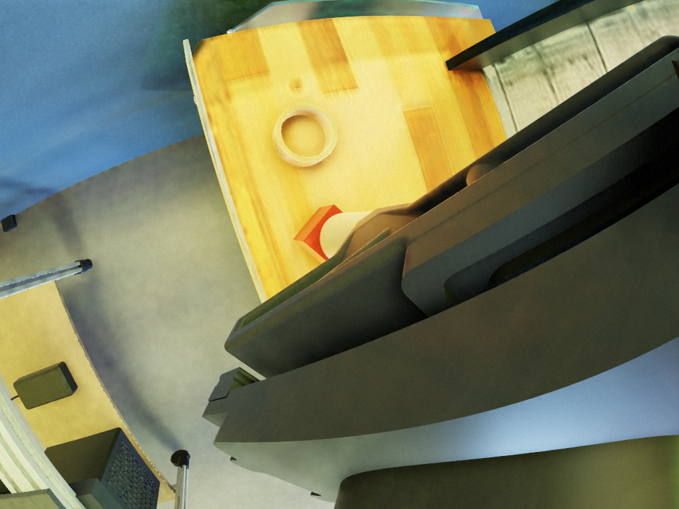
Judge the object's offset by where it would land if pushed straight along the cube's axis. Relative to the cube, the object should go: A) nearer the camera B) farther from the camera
A
